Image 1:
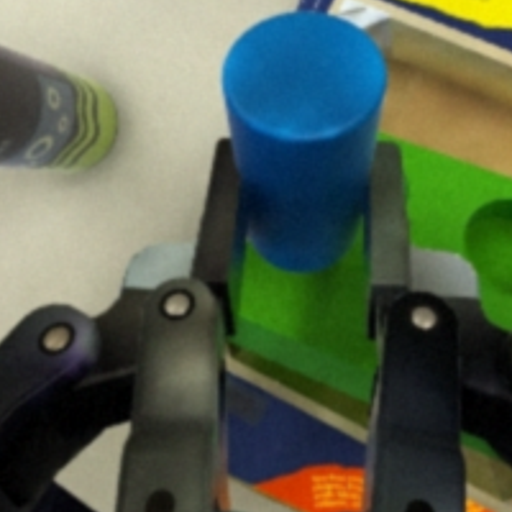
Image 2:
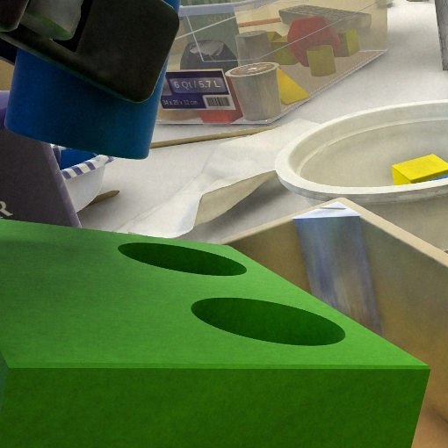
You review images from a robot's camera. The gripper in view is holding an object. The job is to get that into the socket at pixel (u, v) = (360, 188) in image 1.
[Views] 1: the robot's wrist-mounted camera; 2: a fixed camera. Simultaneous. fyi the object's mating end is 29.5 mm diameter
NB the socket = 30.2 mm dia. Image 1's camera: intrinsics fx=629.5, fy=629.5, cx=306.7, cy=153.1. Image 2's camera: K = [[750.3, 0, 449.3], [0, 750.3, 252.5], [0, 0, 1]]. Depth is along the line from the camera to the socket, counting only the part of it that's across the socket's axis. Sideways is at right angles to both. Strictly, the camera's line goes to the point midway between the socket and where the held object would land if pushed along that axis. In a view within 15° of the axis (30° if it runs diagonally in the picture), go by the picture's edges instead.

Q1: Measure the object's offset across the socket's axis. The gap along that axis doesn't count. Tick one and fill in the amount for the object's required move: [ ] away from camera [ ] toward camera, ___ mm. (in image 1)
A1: Away from camera, 23 mm
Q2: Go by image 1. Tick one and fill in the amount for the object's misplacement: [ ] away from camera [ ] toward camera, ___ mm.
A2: Toward camera, 23 mm
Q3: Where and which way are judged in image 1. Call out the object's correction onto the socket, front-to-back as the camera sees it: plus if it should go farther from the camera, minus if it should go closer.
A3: +23 mm
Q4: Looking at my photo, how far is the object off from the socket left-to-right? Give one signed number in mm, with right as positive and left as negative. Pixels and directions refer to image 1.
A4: -15 mm
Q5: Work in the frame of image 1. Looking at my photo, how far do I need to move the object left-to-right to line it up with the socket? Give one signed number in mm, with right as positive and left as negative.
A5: +15 mm
